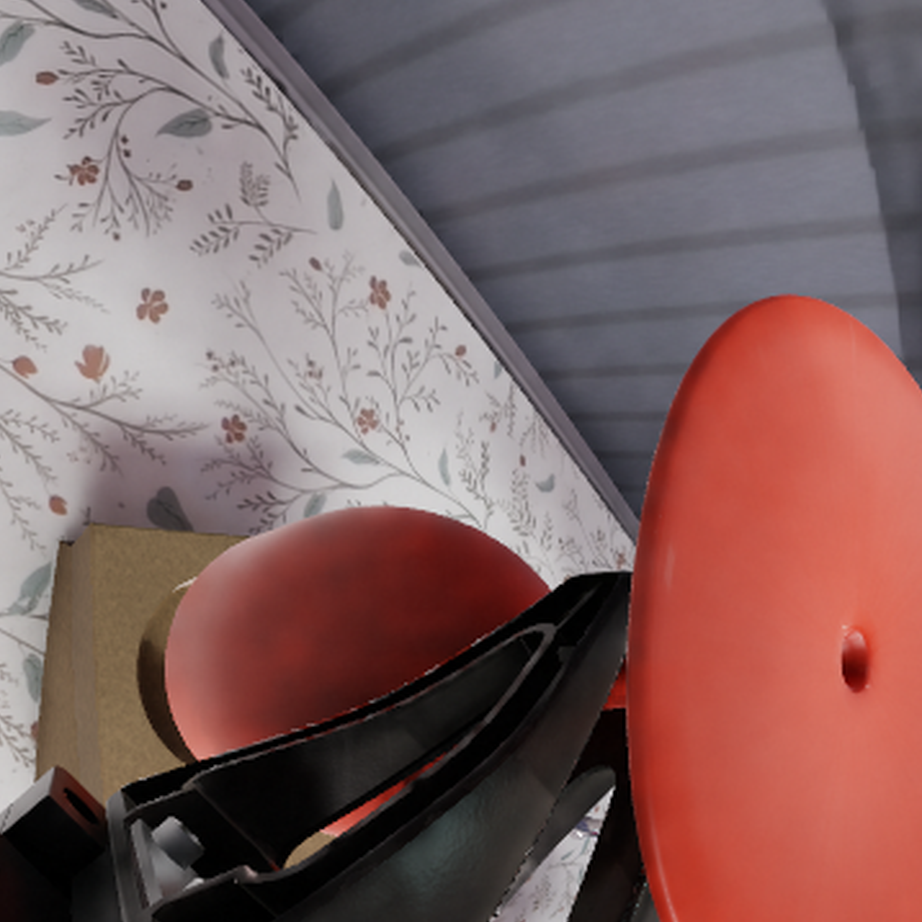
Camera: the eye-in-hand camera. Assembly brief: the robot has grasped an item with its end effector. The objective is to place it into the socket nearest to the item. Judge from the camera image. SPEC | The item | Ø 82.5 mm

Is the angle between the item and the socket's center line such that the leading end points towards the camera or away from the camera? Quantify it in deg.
away, 13°
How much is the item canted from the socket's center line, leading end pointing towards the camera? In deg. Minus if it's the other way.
-13
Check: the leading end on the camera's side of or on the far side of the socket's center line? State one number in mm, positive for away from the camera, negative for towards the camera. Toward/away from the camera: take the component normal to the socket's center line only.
-16.3
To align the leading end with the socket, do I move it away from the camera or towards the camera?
away
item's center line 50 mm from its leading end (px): (381, 673)
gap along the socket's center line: 76.8 mm
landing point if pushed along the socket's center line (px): (206, 693)
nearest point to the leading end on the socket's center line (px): (349, 645)
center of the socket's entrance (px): (241, 675)
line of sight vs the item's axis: 19°
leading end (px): (307, 668)
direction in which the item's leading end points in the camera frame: [-0.41, 0.30, 0.86]
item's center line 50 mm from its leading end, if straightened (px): (413, 639)
